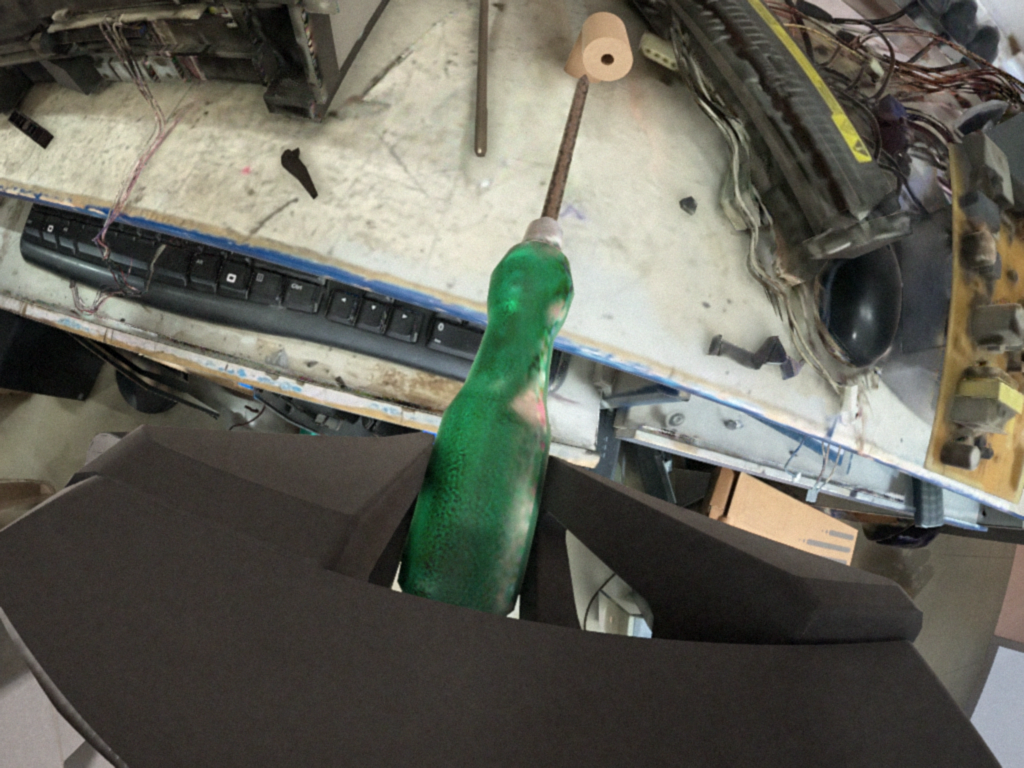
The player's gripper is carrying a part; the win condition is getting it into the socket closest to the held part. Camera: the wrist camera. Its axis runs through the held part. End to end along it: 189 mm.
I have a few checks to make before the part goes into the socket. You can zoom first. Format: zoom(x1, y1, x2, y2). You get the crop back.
zoom(530, 40, 630, 140)
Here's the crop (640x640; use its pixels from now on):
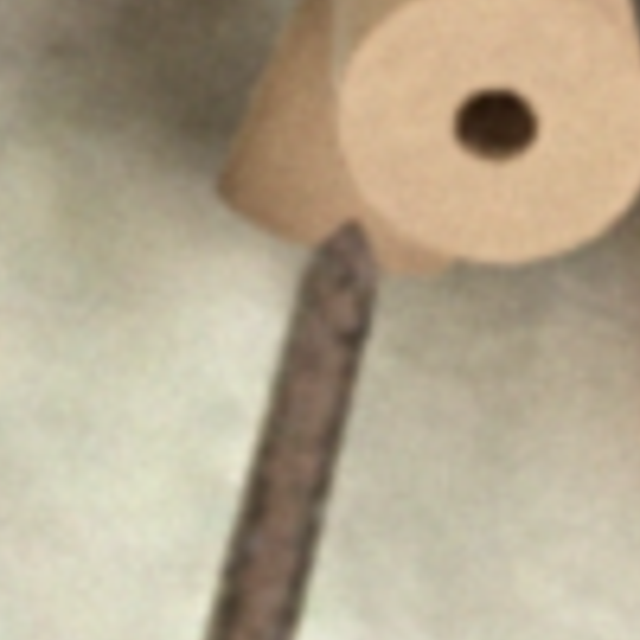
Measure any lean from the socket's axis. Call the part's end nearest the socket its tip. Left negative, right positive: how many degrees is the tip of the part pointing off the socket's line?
6°
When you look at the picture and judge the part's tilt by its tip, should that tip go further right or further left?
The tip should go further left.
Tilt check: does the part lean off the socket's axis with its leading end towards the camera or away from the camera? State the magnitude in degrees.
Towards, 4°
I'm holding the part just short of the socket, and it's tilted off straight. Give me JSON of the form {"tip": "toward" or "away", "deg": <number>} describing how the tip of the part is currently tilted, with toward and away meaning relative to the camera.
{"tip": "toward", "deg": 4}
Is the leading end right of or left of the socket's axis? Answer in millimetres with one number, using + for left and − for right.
10
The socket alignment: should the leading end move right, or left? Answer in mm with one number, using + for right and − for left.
10
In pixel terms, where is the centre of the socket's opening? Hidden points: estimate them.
x=495, y=125
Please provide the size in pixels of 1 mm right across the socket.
14.8
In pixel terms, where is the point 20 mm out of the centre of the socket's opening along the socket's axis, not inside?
x=507, y=230
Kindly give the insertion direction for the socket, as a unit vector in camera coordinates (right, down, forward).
[0.12, -0.86, 0.50]
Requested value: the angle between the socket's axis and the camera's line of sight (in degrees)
20°
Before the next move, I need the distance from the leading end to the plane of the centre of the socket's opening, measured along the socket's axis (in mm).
20 mm
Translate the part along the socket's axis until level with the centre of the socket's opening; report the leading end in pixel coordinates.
x=352, y=127
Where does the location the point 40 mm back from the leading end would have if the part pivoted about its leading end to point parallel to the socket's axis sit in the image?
x=350, y=507
